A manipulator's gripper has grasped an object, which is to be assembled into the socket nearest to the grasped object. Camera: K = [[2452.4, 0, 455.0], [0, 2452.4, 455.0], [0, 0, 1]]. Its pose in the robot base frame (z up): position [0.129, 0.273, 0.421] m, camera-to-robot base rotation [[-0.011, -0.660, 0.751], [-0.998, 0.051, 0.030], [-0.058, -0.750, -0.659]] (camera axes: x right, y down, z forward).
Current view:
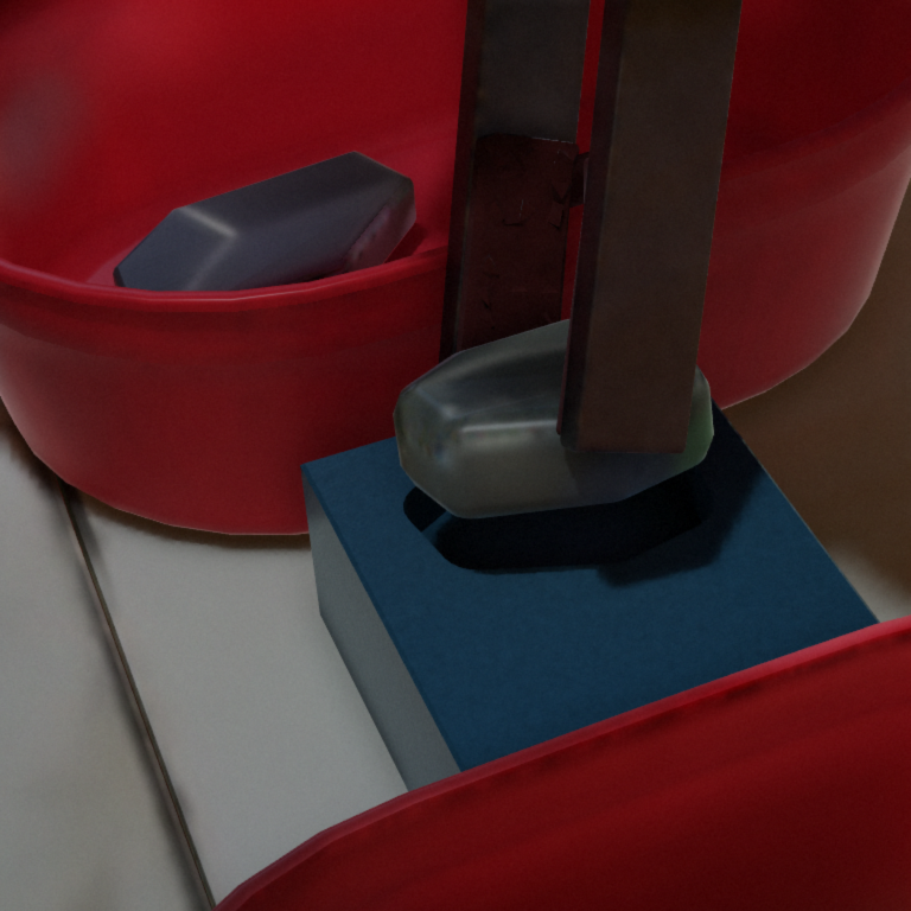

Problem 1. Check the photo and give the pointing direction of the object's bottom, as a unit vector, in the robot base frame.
[-0.18, -0.08, -0.98]

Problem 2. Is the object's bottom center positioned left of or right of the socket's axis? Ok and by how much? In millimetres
0.4 mm right

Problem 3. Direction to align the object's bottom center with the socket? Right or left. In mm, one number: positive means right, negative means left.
-0.4

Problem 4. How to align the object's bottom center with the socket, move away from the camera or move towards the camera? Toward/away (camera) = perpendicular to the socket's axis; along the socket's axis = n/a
away

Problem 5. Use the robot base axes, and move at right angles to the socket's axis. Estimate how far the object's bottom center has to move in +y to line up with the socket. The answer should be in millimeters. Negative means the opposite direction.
0.3

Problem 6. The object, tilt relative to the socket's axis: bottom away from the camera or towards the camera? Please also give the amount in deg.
10 deg towards

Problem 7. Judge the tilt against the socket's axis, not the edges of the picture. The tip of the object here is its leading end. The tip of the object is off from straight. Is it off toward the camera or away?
toward

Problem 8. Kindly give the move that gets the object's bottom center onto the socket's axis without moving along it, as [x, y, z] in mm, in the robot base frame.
[5.5, 0.3, 0.0]

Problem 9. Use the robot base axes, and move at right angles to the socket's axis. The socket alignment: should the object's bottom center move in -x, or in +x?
+x

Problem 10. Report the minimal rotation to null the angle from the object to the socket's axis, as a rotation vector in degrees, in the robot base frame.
[5, -10, 0]

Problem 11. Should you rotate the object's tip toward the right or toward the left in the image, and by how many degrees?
Toward the left, 5°

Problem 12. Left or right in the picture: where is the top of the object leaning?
Left

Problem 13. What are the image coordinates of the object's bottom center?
[559, 468]

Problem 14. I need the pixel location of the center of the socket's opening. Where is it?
[558, 498]

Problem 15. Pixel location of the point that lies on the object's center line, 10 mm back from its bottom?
[551, 411]

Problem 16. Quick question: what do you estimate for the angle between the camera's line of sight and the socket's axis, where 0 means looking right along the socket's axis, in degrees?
48

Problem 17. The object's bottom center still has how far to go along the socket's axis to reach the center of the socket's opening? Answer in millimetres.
11.1 mm

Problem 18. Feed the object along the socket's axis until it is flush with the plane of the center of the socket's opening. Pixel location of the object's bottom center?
[561, 521]

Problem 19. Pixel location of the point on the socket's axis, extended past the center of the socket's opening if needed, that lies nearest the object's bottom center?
[555, 444]
